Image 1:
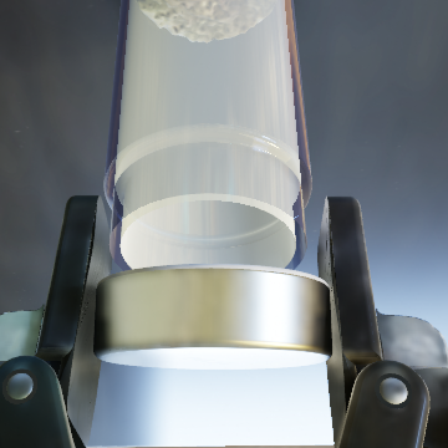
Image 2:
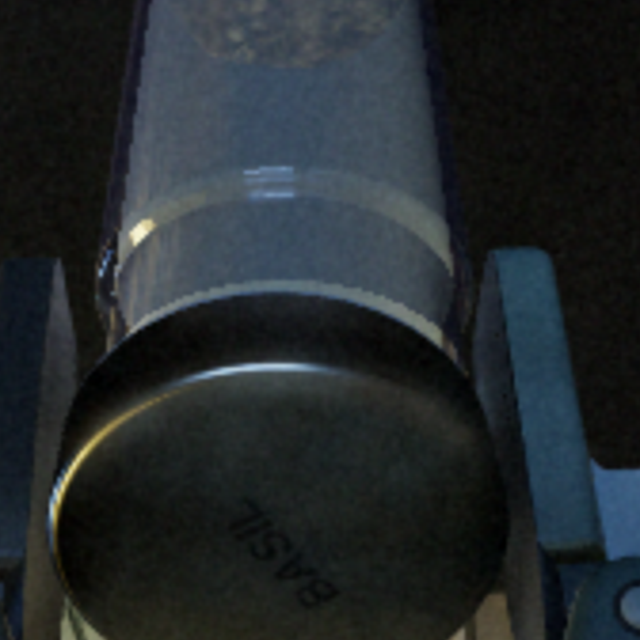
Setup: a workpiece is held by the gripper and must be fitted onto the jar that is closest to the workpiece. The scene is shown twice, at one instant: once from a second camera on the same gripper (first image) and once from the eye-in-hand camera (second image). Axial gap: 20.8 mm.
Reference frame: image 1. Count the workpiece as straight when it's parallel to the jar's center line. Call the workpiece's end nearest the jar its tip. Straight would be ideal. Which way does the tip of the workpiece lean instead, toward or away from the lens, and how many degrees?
Toward the lens, 17°
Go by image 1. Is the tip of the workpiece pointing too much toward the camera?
Yes
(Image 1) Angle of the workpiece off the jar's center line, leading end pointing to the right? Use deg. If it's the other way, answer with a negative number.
1
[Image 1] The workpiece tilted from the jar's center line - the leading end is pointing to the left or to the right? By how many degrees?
Right, 1°
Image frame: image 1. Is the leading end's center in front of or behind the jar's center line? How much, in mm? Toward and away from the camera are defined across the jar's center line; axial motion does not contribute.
0 mm
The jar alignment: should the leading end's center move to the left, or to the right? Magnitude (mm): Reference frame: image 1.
Left, 1 mm
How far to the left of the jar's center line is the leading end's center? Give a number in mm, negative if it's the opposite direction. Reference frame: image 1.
-1
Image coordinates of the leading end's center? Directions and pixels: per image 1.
[212, 288]
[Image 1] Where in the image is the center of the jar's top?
[207, 200]
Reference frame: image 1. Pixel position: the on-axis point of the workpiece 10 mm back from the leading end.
[212, 340]
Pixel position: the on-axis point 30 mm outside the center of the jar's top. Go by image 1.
[208, 332]
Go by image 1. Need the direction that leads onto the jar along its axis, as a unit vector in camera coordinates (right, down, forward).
[0.00, -0.82, 0.57]
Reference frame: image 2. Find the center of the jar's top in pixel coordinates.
[284, 316]
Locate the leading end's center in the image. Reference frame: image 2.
[276, 466]
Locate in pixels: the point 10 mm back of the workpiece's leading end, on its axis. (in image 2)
[278, 528]
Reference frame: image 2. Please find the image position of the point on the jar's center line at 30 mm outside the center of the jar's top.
[285, 539]
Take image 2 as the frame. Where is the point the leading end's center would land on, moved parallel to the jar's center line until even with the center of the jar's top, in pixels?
[276, 318]
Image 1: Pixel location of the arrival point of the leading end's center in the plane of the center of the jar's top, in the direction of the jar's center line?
[212, 199]
